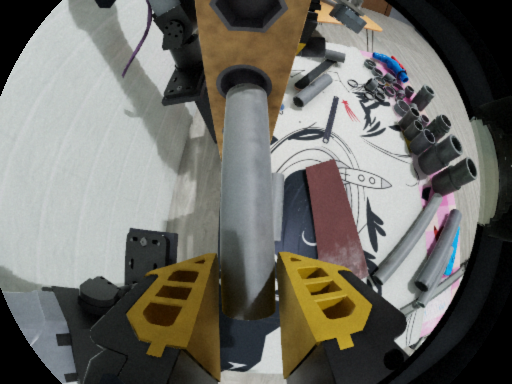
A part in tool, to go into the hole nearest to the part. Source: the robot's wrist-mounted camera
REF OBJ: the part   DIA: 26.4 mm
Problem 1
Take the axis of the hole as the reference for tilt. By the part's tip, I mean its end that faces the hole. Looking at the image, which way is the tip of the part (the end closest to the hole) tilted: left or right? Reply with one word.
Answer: left
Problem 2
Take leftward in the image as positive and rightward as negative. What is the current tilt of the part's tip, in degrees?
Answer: 5.2°
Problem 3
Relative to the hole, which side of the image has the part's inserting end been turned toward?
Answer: Left
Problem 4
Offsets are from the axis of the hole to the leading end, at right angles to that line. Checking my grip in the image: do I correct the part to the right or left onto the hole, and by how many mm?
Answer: Left, 2.9 mm
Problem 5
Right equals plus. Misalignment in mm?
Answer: 2.9 mm
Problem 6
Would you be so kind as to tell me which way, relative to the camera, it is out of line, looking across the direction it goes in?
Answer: Away from the camera
